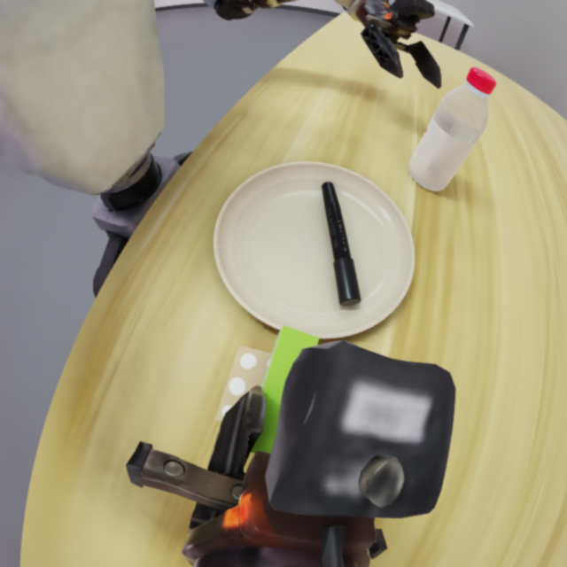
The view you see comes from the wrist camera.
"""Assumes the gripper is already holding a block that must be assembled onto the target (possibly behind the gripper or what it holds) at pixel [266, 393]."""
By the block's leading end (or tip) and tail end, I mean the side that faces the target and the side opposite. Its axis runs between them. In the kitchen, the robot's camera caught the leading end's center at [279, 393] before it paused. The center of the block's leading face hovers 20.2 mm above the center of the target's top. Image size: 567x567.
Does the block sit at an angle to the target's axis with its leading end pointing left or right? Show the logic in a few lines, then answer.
Leading end at [279, 393]
10 mm back along its center line: [283, 392]
If it were straight, that would be at [280, 393]
The difference has a component of 2.9 px right
At about 1.85 px/mm, that's 2.9 / 1.85 = 1.6 mm
Its tail end leans asin(1.6 / 10) = 9° that way, so its leading end points left
=> Left
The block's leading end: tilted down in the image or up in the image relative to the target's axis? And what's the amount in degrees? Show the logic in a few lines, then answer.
Leading end at [279, 393]
10 mm back along its center line: [283, 392]
If it were straight, that would be at [280, 393]
The difference has a component of 1.3 px up in the image
At about 1.81 px/mm, that's 1.3 / 1.81 = 0.7 mm
Its tail end leans asin(0.7 / 10) = 4° that way, so its leading end points down in the image
=> 4° down
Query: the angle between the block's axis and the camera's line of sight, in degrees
12
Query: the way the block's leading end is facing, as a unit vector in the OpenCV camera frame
[-0.20, 0.44, 0.88]
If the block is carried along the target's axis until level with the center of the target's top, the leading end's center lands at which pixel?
[278, 393]
